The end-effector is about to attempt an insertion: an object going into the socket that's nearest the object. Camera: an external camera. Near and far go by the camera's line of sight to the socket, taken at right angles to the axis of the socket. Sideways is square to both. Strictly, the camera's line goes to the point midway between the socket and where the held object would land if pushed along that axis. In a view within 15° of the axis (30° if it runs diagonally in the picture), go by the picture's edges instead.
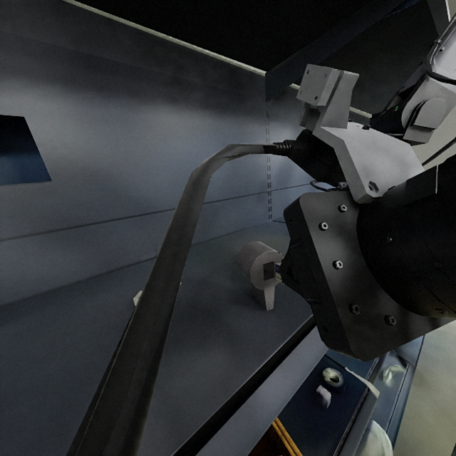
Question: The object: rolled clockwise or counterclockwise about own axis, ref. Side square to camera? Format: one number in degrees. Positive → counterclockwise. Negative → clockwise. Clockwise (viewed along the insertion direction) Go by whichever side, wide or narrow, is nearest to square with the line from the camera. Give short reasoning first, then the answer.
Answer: Across its leading end, its midline runs from (279, 262) to (280, 278)
Square to the camera, that would run from (283, 263) to (276, 278)
So it's rolled about 30° counterclockwise
=> 30
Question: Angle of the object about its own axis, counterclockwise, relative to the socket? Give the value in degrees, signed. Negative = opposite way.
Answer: -6
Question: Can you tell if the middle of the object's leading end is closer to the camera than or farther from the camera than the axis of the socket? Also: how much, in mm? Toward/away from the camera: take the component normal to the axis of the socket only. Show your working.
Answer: Leading end at (279, 270), socket at (268, 270)
Gap along the axis ≈ 4.2 mm
Pushed straight in, it lands at (277, 269)
Its miss has a component of 5.8 px farther from the camera
Scale that way ≈ 0.73 px/mm
Offset = 5.8 / 0.73 = 7.9 mm
=> 7.9 mm farther
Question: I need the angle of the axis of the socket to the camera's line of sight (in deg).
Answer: 43
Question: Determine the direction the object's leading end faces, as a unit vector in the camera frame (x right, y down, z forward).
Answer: [-0.32, -0.06, 0.95]
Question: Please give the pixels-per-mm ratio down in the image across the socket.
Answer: 1.0
